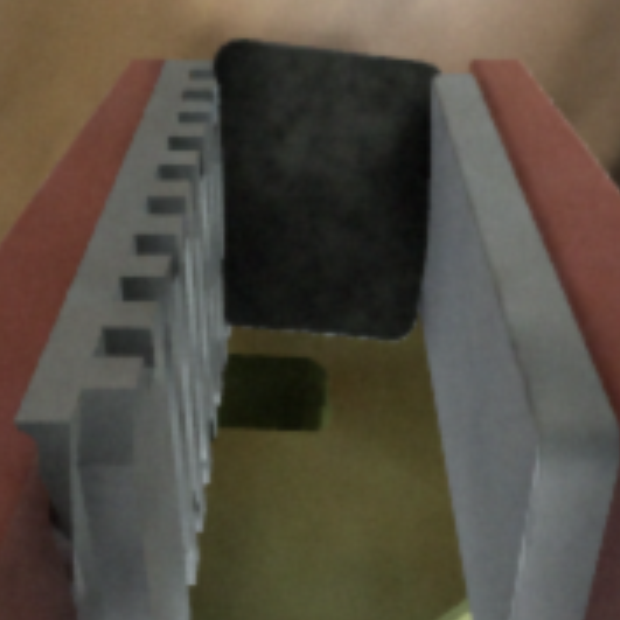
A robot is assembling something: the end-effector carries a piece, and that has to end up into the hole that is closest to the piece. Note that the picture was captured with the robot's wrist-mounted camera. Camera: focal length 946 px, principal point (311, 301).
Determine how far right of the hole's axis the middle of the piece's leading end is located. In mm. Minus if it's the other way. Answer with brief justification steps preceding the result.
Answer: Leading end at (311, 333), hole at (211, 388)
Gap along the axis ≈ 11.6 mm
Pushed straight in, it lands at (298, 445)
Its miss has a component of 91.7 px right
Scale that way ≈ 11.5 px/mm
Offset = 91.7 / 11.5 = 8.0 mm
Answer: 8.0
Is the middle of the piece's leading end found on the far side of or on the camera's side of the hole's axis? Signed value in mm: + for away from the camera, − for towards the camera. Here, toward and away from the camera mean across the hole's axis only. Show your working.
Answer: Leading end at (311, 333), hole at (211, 388)
Gap along the axis ≈ 11.6 mm
Pushed straight in, it lands at (298, 445)
Its miss has a component of 51.0 px towards the camera
Scale that way ≈ 7.52 px/mm
Offset = 51.0 / 7.52 = 6.8 mm
Answer: -6.8
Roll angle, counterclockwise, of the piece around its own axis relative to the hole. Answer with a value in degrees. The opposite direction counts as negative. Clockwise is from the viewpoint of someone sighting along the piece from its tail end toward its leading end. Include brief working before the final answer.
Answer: Across its leading end, its midline runs from (210, 325) to (412, 341)
Matched to the hole, that would run from (210, 327) to (411, 339)
So it's rolled about 4° clockwise
Answer: -4
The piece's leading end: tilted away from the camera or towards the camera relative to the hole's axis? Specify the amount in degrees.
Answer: Towards, 19°
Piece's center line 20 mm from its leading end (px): (335, 68)
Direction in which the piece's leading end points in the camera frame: [-0.08, 0.96, 0.25]
